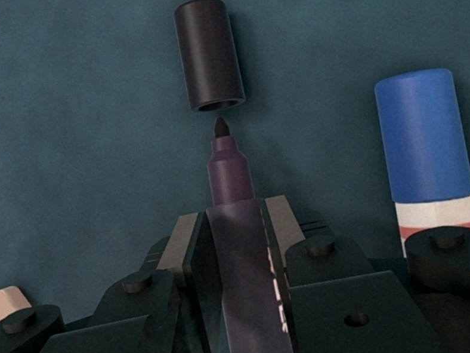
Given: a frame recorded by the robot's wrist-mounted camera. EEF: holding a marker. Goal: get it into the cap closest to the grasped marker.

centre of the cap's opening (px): (218, 105)
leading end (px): (219, 117)
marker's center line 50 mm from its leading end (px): (251, 292)
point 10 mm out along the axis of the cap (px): (224, 137)
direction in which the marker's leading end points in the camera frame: [-0.17, -0.97, 0.19]
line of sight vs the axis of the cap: 79°
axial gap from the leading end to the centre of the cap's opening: 4.9 mm
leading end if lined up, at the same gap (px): (220, 121)
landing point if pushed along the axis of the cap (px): (216, 101)
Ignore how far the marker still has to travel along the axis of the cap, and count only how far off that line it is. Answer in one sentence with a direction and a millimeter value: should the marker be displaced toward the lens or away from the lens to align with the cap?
It should be displaced 7.8 mm away from the lens.
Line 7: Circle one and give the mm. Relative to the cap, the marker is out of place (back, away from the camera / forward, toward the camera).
Forward, toward the camera, 7.8 mm
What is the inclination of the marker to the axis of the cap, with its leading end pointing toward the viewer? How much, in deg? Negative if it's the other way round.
-5
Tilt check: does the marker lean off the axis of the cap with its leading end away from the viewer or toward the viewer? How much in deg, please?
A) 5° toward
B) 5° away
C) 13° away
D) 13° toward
B
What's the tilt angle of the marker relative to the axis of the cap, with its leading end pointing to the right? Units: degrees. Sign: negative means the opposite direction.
1
